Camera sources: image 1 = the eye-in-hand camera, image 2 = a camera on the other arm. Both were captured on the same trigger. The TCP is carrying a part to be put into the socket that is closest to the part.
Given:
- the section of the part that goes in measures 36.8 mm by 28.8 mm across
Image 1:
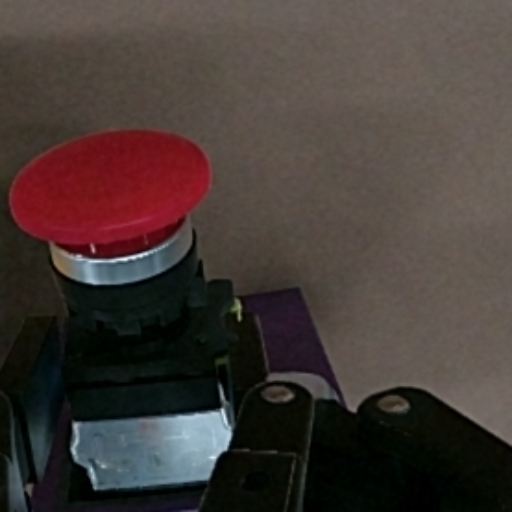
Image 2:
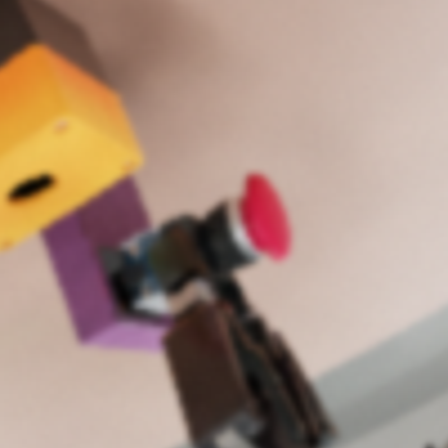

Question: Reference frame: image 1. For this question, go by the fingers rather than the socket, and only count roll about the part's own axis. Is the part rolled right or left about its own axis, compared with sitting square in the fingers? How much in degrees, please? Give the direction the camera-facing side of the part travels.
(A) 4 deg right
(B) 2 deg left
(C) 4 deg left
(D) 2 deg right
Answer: D
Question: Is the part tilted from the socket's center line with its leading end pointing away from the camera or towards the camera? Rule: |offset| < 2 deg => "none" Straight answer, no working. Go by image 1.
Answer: away
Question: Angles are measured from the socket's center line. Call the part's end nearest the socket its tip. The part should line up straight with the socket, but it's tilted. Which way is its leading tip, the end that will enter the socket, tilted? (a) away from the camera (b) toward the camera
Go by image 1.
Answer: a
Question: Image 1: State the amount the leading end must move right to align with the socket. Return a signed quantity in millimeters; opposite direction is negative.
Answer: -4.4
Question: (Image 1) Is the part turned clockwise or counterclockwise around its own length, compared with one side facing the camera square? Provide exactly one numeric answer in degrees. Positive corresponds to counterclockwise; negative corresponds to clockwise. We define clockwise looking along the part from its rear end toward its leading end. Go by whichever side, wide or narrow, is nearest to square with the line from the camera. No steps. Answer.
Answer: -8
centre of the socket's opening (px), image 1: (146, 454)
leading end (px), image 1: (163, 447)
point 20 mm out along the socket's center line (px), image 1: (133, 393)
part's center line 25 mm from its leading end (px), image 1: (148, 375)
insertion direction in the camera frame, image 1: [0.12, 0.96, 0.27]
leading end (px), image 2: (137, 282)
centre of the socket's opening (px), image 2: (130, 283)
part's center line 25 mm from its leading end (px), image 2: (180, 261)
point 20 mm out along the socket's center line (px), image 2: (162, 262)
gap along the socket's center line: 1.7 mm
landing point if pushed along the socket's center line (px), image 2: (134, 284)
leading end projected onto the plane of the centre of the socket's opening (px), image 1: (164, 452)
